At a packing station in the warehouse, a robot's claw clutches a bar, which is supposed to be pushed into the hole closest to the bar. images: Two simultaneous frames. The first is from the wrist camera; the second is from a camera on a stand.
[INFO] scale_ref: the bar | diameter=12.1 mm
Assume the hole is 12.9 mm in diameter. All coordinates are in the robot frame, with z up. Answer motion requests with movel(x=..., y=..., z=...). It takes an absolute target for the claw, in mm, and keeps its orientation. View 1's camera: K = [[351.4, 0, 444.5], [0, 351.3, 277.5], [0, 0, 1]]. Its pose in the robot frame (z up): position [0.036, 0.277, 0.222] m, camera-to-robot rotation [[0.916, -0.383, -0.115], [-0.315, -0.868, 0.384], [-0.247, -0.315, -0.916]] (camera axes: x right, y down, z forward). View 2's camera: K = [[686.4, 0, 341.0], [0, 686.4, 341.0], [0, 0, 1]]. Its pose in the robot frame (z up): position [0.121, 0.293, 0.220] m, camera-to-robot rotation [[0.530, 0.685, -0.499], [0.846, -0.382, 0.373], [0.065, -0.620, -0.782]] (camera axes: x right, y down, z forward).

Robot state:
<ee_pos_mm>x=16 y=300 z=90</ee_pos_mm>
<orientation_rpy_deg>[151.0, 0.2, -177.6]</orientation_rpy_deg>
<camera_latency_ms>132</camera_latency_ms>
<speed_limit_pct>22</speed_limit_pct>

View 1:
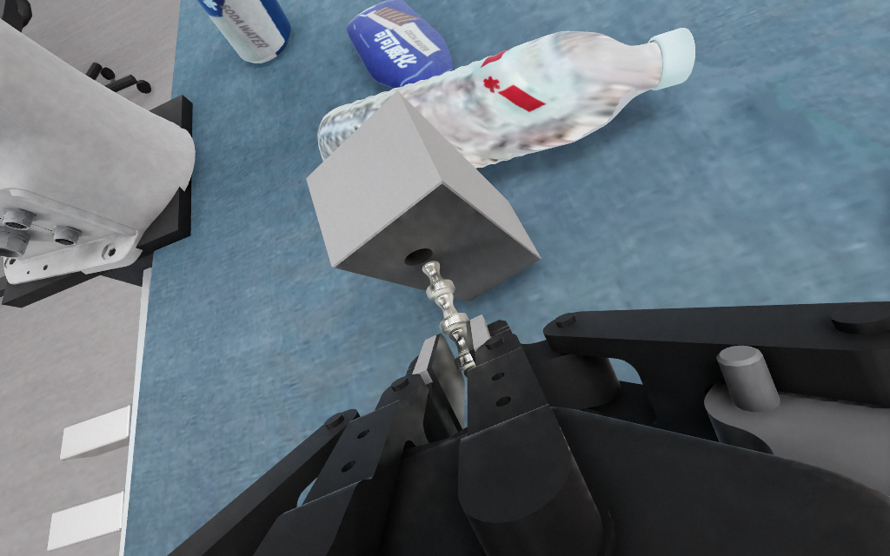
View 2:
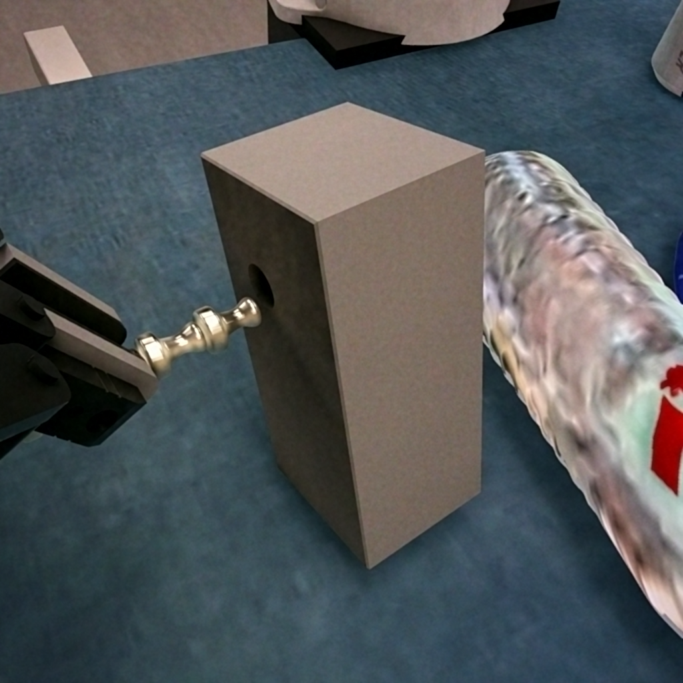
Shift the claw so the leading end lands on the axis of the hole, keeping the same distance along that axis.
movel(x=13, y=300, z=94)
